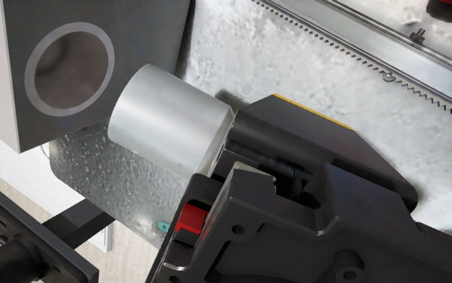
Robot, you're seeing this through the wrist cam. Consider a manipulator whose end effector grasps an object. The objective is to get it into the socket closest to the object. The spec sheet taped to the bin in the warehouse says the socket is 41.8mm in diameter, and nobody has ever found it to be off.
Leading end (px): (132, 102)
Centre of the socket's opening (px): (75, 72)
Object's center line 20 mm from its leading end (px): (169, 122)
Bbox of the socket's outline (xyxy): [34, 31, 108, 109]
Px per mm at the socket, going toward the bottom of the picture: 2.0
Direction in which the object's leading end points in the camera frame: [-0.88, -0.47, -0.04]
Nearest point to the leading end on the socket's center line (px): (127, 105)
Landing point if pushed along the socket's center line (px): (80, 69)

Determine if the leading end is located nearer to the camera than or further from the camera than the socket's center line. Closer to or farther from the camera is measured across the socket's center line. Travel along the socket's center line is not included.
Further

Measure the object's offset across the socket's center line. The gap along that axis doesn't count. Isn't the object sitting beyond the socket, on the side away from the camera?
Yes

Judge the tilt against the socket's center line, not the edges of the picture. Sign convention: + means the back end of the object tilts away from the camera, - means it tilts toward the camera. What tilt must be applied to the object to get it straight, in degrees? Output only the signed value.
-17
